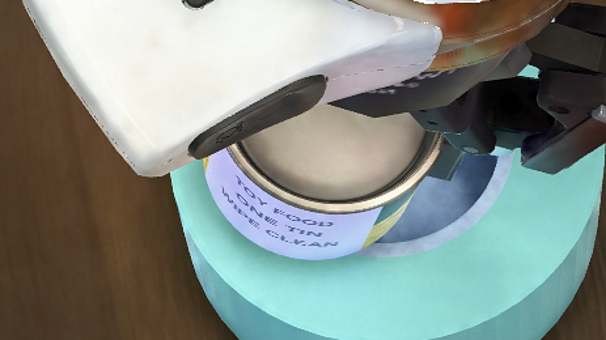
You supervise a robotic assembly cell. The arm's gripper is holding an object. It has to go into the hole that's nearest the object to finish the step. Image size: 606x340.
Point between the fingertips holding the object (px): (325, 117)
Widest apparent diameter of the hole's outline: 229 px
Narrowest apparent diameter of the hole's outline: 205 px
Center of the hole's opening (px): (385, 137)
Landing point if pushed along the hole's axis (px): (312, 166)
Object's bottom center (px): (310, 155)
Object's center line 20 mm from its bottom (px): (318, 135)
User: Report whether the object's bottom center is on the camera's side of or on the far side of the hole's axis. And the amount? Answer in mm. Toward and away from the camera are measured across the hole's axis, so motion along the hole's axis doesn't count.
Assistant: 6.7 mm to the camera's side
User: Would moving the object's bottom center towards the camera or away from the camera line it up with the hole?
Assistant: Away
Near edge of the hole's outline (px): (397, 242)
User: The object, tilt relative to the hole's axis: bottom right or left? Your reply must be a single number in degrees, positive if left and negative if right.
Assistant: 9
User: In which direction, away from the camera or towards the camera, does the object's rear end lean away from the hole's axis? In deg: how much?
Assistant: 9° towards
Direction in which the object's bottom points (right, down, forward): [-0.09, 0.30, 0.95]
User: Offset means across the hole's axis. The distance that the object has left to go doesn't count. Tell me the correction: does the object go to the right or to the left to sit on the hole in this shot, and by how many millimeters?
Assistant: To the right, 22.4 millimeters
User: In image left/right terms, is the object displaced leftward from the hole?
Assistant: Yes
